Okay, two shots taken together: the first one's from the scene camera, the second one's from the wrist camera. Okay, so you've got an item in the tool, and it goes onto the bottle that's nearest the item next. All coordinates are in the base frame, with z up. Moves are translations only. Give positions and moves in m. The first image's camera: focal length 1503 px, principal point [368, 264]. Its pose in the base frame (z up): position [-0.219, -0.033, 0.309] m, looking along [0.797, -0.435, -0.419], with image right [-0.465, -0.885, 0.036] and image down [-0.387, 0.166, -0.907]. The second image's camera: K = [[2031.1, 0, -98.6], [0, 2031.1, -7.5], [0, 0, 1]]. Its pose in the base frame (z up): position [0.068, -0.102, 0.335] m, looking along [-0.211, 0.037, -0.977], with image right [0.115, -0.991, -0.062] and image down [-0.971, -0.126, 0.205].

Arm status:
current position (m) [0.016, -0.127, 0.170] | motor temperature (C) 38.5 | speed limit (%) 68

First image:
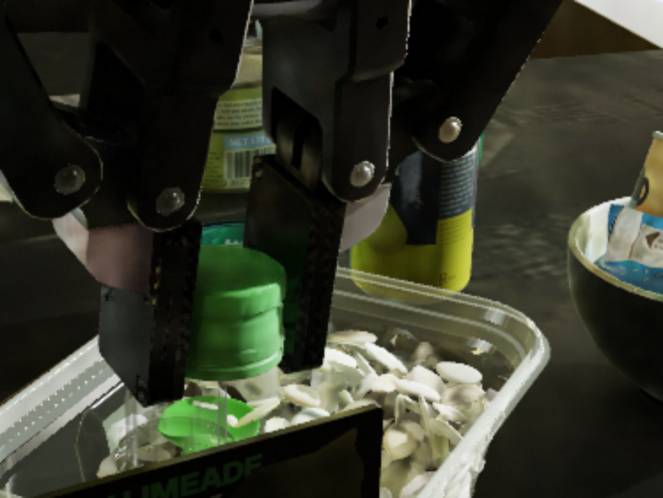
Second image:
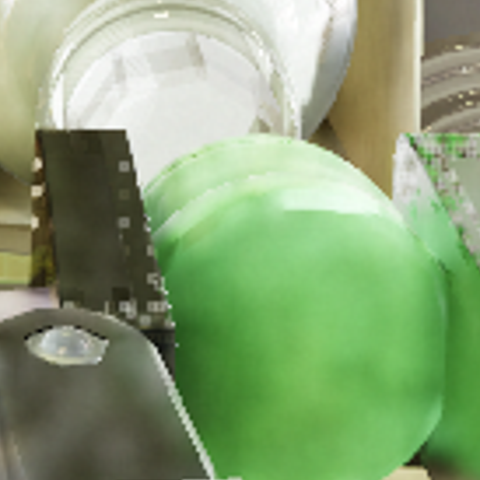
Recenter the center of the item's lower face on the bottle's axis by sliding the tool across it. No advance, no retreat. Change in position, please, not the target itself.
[0.005, 0.006, 0.000]
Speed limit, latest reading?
68%
